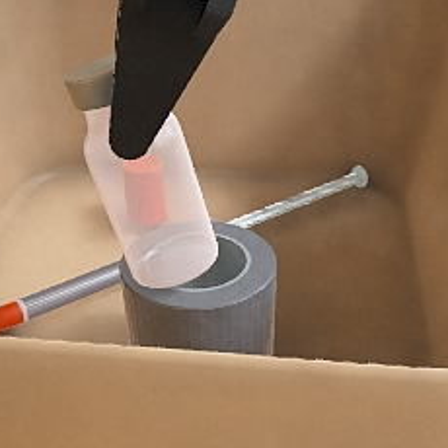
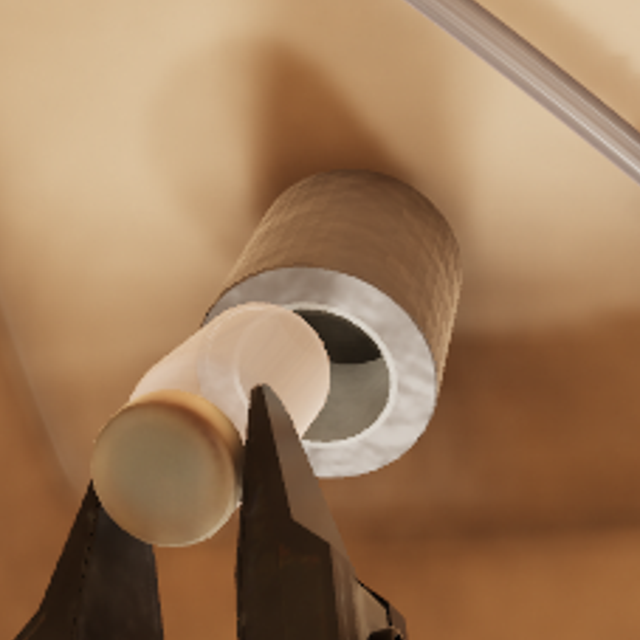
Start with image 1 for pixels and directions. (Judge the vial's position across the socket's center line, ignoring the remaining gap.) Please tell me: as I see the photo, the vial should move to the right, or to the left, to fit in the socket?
To the right

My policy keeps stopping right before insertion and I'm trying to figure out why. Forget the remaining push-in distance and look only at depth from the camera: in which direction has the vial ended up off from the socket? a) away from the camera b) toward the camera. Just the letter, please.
b

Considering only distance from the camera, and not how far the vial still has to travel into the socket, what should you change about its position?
Move it farther from the camera

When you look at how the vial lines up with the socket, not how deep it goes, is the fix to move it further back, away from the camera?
Yes

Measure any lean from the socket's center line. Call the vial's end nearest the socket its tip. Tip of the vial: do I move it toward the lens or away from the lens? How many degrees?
Away from the lens, 5°

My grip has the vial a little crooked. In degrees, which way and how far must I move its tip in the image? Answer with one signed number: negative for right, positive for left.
14°

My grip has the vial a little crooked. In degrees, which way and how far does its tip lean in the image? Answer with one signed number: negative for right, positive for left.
-14°

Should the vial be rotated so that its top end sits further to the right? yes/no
yes
